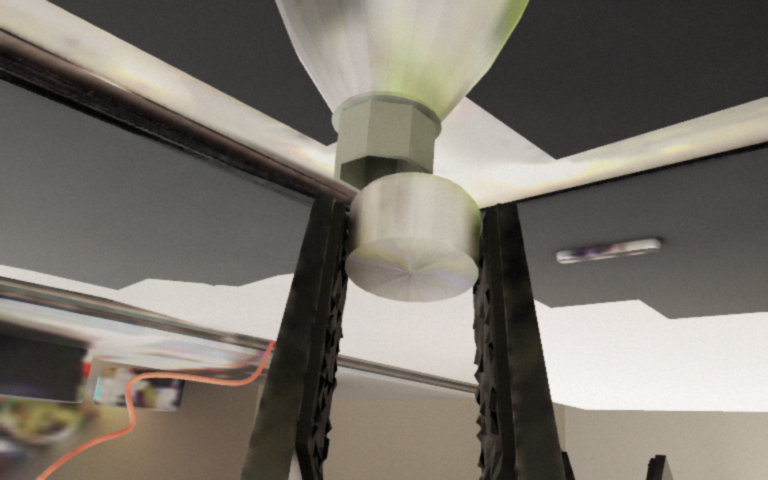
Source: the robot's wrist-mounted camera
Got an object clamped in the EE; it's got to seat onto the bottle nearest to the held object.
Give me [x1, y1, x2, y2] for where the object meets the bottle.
[290, 90, 540, 340]
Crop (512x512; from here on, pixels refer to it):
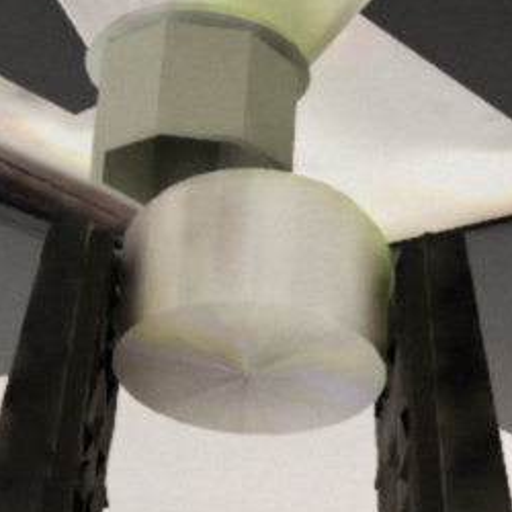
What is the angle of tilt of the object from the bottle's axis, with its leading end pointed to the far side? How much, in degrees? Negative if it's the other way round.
12.3
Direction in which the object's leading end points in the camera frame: [0.08, -0.85, 0.53]
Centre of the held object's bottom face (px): (256, 243)
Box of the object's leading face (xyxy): [129, 162, 385, 310]
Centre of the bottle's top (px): (189, 177)
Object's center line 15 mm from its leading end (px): (248, 362)
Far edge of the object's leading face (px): (248, 310)
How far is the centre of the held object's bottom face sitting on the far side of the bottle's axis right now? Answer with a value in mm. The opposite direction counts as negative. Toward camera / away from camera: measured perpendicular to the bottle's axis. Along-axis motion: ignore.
0
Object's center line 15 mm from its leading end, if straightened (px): (247, 374)
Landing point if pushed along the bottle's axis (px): (260, 181)
